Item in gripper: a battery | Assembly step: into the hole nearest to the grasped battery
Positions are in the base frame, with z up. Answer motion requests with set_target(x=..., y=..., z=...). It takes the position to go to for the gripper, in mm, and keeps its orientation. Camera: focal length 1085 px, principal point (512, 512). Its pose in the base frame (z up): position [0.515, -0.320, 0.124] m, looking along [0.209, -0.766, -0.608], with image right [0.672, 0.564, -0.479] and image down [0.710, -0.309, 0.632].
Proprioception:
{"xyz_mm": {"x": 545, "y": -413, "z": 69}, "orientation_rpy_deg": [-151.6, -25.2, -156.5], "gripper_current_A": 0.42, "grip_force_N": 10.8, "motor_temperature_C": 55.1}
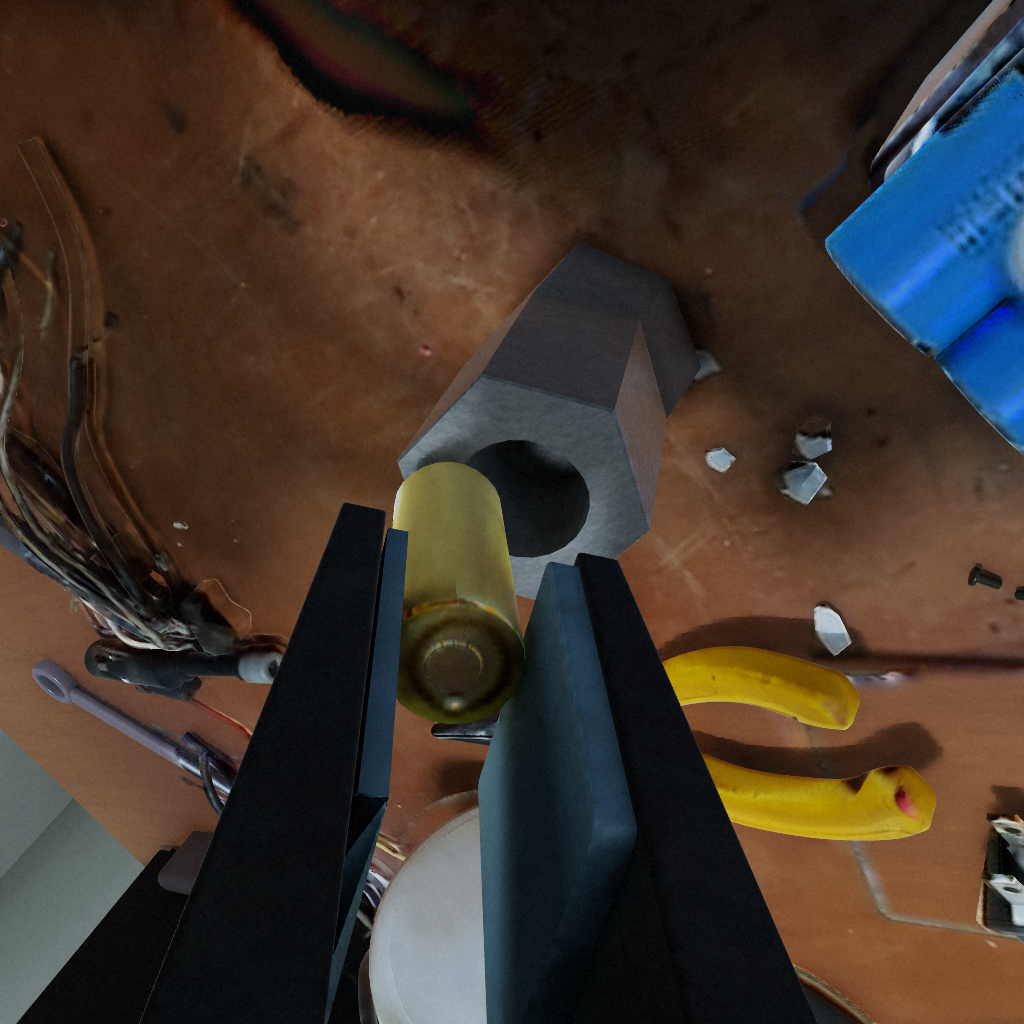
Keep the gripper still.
set_target(x=545, y=-413, z=69)
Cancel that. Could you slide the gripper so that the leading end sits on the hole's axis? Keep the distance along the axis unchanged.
set_target(x=551, y=-407, z=66)
